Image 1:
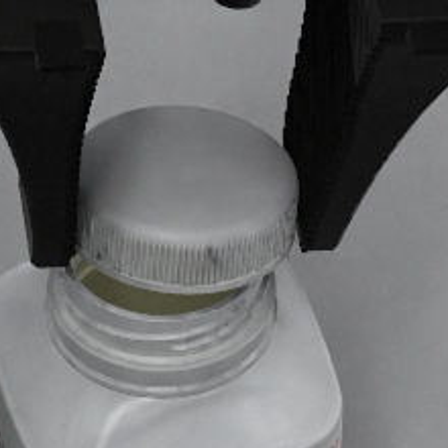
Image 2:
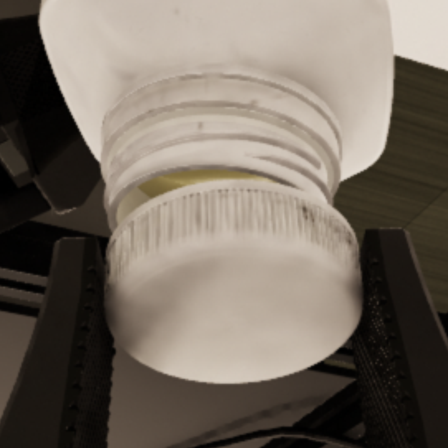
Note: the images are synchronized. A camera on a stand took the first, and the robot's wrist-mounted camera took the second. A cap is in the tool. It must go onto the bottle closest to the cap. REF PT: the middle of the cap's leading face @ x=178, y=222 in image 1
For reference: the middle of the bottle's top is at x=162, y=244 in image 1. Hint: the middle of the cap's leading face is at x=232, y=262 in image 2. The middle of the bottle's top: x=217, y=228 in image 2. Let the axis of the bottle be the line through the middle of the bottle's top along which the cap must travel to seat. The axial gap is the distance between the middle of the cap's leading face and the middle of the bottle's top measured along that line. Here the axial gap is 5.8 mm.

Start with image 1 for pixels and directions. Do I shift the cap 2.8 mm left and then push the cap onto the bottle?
Not yet. Swing the cap's rear end 3° left and 9° closer to the camera, pivoting on its leading end. Then make that move, and guide it straight on.
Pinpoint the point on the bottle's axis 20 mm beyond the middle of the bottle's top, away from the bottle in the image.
x=163, y=161
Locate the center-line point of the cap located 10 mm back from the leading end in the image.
x=182, y=175
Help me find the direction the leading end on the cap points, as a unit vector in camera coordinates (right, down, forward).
[-0.08, 0.78, 0.62]
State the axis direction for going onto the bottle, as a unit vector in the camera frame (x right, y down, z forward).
[-0.03, 0.68, 0.73]
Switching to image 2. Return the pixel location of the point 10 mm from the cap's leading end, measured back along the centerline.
x=235, y=315
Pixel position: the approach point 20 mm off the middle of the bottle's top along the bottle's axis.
x=211, y=341
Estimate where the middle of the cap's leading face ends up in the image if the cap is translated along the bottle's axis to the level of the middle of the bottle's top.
x=234, y=231
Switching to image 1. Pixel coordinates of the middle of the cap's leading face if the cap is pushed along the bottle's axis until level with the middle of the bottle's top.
x=178, y=246
